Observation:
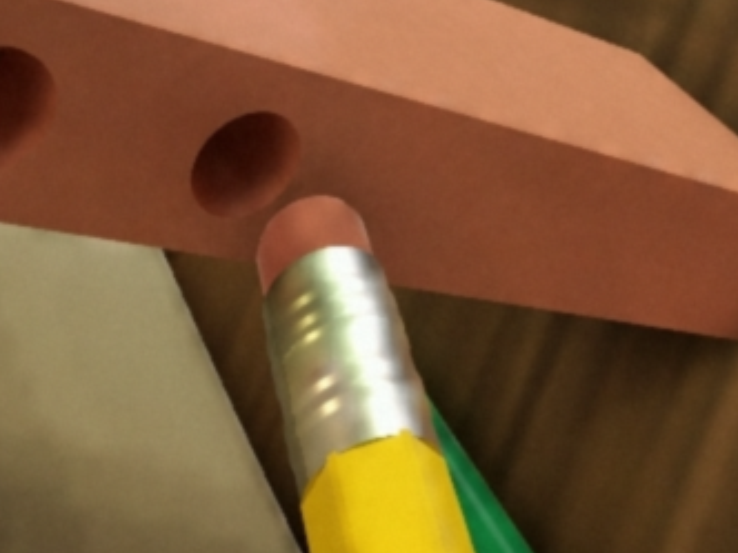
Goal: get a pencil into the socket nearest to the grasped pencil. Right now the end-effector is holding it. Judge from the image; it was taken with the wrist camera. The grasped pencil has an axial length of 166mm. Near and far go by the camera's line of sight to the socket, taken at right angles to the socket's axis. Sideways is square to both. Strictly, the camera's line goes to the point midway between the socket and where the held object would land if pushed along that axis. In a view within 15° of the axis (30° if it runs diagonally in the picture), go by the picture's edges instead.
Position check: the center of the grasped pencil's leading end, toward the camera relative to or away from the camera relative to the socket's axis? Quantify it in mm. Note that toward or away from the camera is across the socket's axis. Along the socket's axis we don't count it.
Toward, 2.4 mm
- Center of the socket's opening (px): (246, 166)
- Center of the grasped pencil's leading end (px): (307, 232)
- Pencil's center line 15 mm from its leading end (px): (359, 428)
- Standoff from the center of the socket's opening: 11.1 mm
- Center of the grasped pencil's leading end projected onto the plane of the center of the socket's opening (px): (244, 133)
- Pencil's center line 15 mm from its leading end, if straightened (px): (419, 408)
